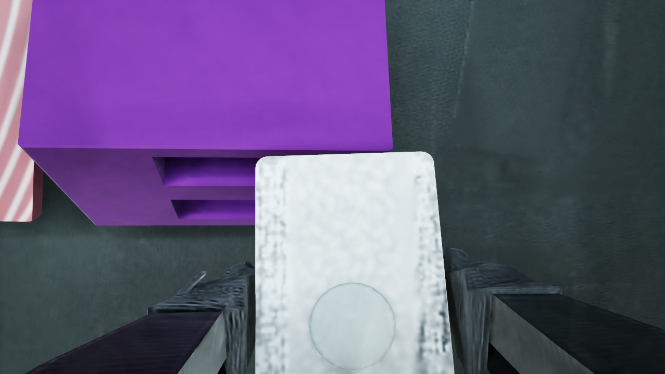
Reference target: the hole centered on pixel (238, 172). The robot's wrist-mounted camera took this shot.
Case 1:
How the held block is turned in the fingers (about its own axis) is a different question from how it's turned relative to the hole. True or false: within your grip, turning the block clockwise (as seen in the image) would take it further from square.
False
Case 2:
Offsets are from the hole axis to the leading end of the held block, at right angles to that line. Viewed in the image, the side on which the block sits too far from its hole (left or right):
Right
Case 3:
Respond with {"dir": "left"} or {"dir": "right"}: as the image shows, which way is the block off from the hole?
{"dir": "right"}
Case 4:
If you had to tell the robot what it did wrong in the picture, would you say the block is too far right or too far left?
I'd say it's too far right.
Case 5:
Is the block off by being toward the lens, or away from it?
Toward the lens, 13.4 mm.
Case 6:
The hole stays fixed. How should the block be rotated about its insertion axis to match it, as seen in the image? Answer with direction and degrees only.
clockwise 7 degrees
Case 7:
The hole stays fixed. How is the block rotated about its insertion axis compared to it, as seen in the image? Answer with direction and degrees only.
counterclockwise 7 degrees
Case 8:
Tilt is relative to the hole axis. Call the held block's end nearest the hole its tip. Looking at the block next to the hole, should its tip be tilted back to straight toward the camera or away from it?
Its tip should be tilted back toward the camera.
